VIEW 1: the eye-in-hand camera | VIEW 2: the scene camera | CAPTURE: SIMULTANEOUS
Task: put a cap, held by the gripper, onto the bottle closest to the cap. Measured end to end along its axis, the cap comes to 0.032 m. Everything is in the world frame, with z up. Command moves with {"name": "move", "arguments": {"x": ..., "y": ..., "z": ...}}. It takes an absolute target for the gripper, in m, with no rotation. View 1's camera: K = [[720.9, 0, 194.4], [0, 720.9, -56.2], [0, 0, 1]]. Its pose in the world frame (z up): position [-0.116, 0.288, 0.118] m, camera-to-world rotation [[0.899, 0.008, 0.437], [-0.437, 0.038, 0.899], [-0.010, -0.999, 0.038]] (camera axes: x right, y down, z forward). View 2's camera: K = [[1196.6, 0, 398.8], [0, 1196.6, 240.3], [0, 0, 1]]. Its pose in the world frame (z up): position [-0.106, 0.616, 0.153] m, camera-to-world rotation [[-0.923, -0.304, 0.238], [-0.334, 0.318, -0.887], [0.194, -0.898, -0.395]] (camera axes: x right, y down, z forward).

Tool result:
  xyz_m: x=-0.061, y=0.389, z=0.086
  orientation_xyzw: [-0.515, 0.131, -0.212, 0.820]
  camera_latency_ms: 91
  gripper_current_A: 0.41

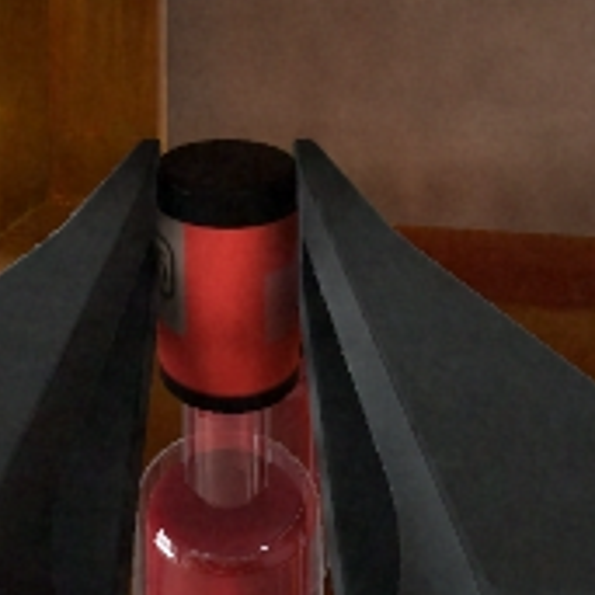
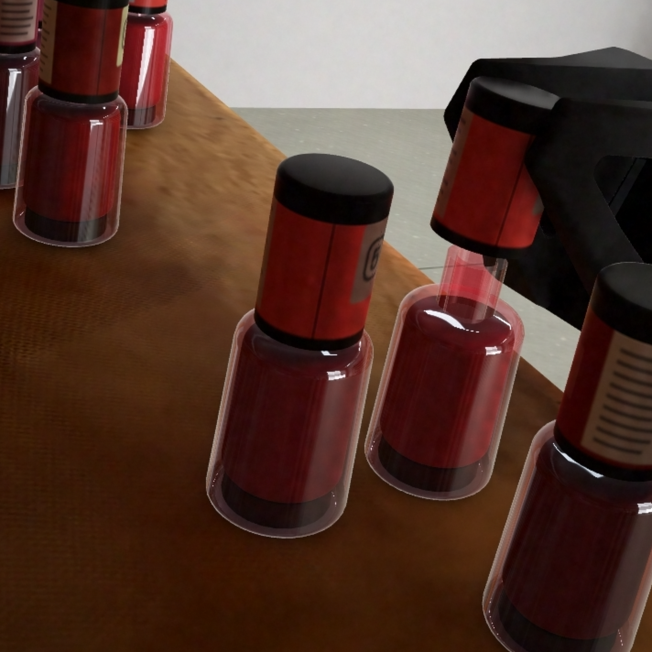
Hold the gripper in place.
{"name": "move", "arguments": {"x": -0.061, "y": 0.389, "z": 0.086}}
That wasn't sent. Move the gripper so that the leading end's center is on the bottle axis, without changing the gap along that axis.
{"name": "move", "arguments": {"x": -0.062, "y": 0.389, "z": 0.086}}
